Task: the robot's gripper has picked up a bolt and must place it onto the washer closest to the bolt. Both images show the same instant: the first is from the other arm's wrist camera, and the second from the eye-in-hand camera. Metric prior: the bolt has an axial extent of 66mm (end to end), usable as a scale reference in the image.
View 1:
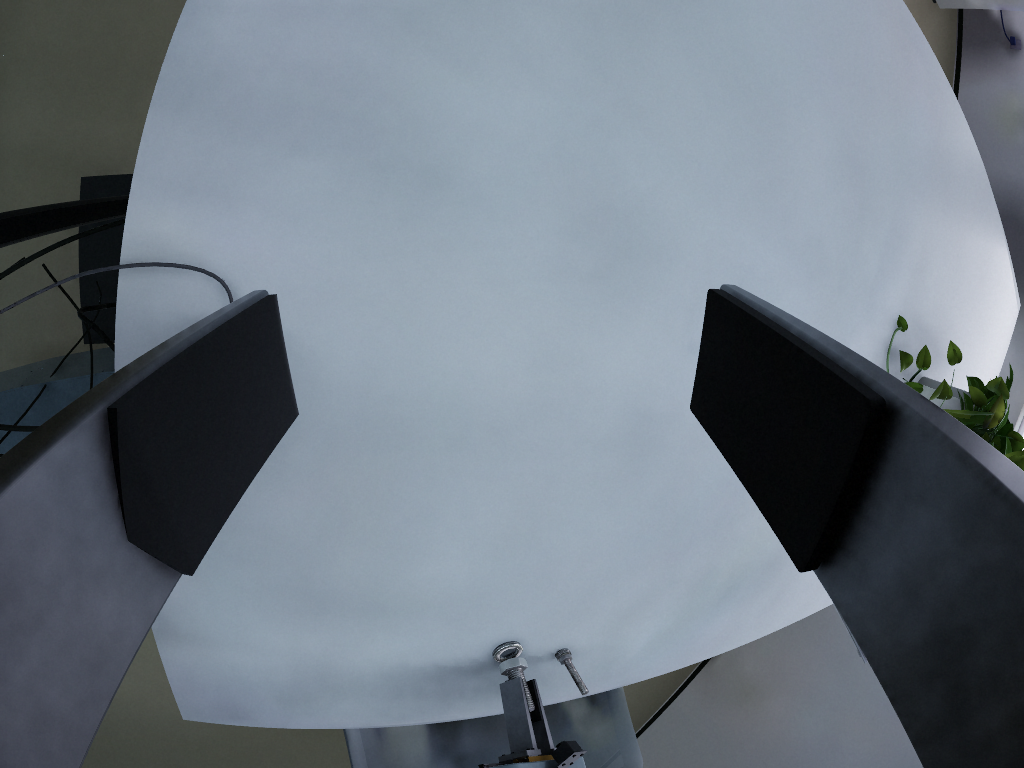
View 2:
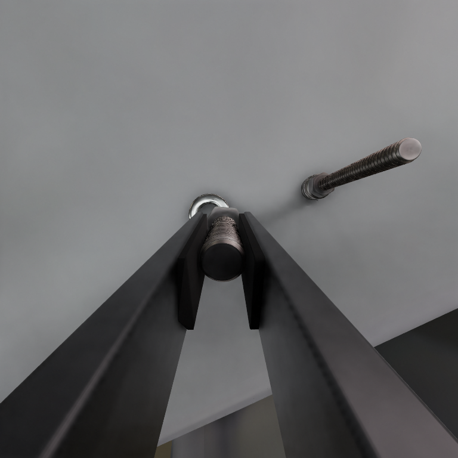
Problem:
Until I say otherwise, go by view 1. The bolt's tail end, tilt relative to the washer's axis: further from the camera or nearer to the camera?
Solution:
further
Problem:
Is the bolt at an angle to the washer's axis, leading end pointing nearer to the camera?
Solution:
yes
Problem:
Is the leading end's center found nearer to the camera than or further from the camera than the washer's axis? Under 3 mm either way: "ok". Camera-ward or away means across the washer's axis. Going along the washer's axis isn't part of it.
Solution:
further
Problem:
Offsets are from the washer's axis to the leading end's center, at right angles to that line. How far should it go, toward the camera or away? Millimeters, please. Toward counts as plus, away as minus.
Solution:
+15 mm
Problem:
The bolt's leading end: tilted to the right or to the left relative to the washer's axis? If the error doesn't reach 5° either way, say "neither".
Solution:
right
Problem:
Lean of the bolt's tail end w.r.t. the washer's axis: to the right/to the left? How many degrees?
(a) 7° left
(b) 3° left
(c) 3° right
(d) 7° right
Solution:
a
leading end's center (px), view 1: (511, 662)
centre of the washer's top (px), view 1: (508, 653)
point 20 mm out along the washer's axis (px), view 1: (514, 666)
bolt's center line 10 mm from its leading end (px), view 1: (514, 669)
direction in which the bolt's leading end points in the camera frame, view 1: [-0.27, -0.56, 0.79]
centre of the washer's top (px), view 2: (209, 215)
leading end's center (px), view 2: (224, 225)
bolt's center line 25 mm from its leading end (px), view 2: (223, 233)
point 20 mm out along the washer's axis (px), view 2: (204, 214)
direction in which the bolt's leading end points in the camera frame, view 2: [-0.02, -0.24, 0.97]
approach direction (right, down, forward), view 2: [0.05, -0.06, 1.00]
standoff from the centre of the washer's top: 4 mm
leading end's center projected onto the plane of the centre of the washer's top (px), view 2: (224, 225)
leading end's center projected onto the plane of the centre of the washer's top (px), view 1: (510, 659)
